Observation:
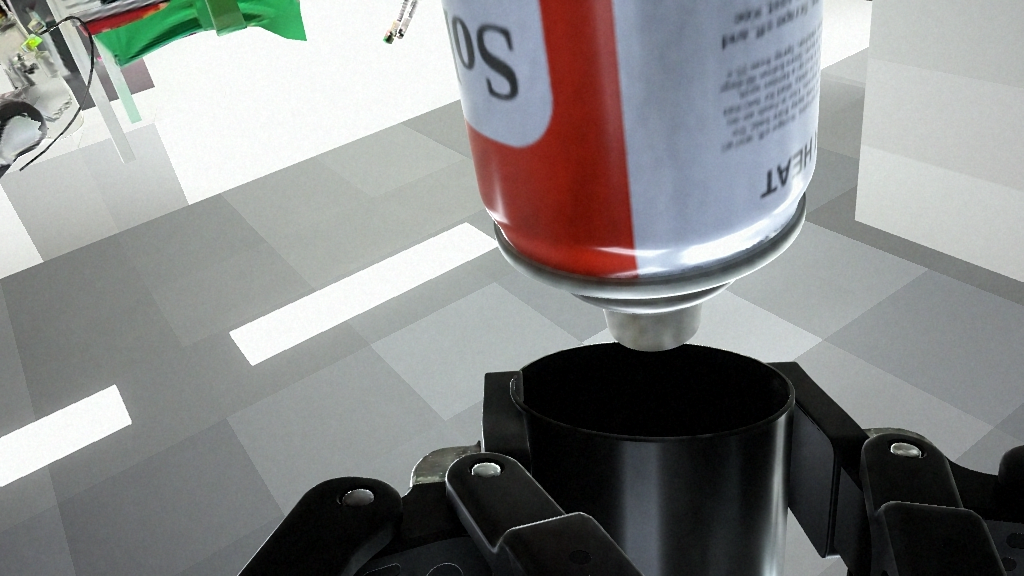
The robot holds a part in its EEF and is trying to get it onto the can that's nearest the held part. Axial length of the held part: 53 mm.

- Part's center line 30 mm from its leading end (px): (647, 524)
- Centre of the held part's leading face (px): (648, 381)
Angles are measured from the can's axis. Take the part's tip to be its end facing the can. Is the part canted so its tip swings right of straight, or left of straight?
Right
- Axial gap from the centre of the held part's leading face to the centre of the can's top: 13.0 mm
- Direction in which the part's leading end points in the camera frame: [-0.03, -0.97, -0.23]
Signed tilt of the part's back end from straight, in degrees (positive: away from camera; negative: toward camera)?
-21°
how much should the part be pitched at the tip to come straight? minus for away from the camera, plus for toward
+21°
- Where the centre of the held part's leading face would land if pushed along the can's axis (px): (643, 327)
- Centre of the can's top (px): (654, 325)
